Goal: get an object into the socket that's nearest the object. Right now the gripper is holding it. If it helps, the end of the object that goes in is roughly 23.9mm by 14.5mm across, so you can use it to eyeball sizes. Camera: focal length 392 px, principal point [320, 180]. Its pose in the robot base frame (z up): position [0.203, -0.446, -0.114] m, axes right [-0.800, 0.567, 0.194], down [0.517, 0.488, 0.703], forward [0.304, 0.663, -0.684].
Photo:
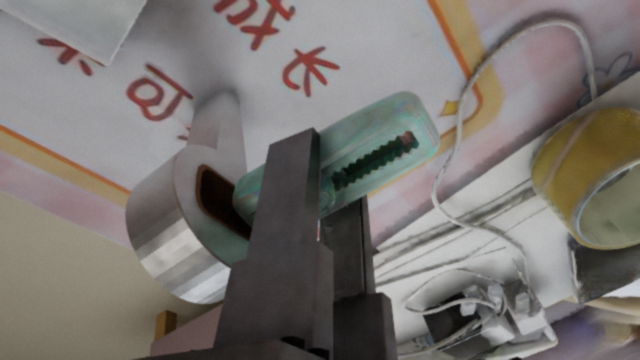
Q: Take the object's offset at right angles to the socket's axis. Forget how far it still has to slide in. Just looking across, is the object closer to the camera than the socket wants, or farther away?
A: farther away
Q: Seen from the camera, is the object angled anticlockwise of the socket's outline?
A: No
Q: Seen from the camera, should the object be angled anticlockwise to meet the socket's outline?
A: Yes
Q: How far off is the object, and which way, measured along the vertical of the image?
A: 5.2 mm toward the bottom
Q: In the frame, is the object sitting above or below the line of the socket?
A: Below
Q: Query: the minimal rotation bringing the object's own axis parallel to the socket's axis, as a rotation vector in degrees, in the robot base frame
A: [0, -4, 3]
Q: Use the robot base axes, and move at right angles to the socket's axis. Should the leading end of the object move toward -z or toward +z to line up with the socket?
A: -z
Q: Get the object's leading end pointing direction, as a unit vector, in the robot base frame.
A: [1.00, -0.04, -0.07]
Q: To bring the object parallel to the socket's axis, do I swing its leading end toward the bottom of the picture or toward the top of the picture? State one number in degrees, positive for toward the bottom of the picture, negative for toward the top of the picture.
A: 4
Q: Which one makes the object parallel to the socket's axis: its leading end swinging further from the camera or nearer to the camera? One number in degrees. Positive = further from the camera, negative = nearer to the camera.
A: -1
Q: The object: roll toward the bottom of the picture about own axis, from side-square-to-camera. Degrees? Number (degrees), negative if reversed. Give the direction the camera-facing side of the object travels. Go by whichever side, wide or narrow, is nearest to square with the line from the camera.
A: 33
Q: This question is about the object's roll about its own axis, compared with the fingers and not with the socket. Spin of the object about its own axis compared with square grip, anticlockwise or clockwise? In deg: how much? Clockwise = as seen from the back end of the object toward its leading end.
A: 12° clockwise
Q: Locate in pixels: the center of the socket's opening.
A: [233, 206]
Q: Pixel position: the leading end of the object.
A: [247, 214]
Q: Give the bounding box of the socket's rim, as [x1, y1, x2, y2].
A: [200, 169, 262, 242]
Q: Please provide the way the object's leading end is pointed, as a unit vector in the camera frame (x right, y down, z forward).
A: [-0.84, 0.45, 0.32]
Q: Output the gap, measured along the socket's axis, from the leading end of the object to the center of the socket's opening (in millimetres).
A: 0.9
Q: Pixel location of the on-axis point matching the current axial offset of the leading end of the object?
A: [235, 205]
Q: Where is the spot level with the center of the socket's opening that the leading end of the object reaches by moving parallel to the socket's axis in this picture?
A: [245, 216]
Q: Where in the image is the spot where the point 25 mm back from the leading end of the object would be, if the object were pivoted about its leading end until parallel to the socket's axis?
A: [303, 178]
